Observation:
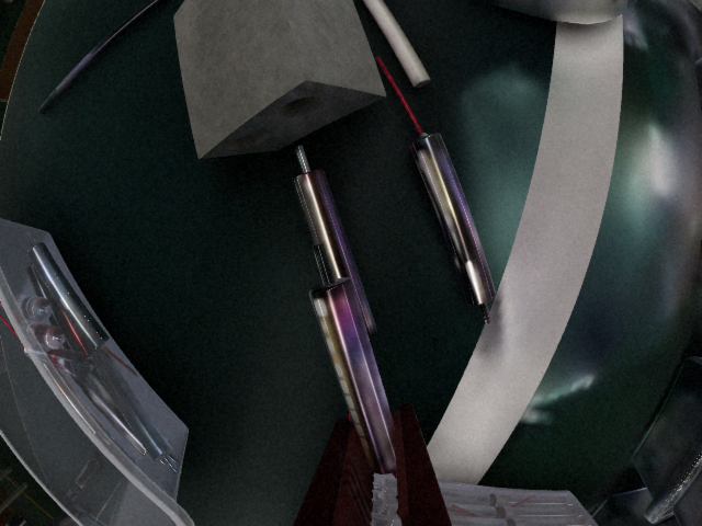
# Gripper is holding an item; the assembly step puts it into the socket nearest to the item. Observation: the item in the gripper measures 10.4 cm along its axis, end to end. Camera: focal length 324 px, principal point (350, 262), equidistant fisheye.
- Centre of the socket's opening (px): (301, 107)
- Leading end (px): (317, 244)
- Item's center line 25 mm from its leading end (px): (346, 336)
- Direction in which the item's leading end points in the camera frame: [-0.28, -0.95, -0.10]
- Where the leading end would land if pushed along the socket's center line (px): (281, 117)

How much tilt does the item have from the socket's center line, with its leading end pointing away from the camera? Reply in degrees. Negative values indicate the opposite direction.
3.9

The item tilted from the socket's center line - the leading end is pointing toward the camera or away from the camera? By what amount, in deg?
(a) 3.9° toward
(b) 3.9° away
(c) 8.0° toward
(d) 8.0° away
b

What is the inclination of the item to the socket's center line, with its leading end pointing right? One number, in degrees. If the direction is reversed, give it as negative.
-0.5

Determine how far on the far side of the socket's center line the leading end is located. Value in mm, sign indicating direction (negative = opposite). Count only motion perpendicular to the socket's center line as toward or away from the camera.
3.2

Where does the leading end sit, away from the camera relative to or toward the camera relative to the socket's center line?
Away

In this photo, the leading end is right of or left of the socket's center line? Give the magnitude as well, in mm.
5.4 mm left

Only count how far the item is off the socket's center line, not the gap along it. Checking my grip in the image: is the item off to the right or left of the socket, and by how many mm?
Left, 5.4 mm
